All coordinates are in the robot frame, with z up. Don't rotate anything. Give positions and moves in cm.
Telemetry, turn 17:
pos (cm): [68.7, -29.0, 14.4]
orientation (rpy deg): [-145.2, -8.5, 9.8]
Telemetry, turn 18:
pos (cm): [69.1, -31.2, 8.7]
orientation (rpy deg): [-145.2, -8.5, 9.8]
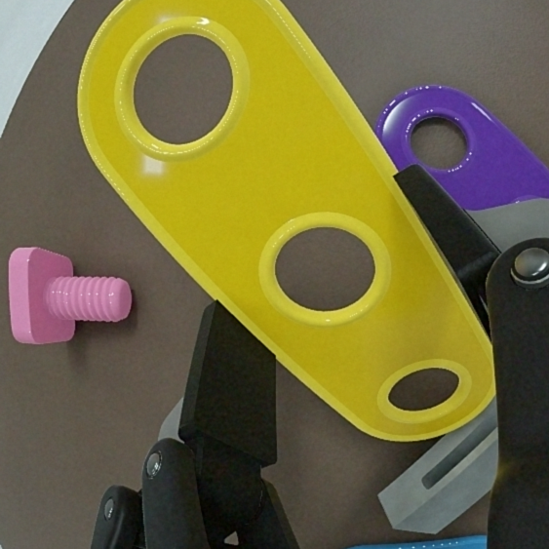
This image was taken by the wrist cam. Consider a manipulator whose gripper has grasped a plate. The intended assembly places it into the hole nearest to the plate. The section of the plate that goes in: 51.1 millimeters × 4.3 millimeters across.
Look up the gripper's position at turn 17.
[68.7, -29.0, 14.4]
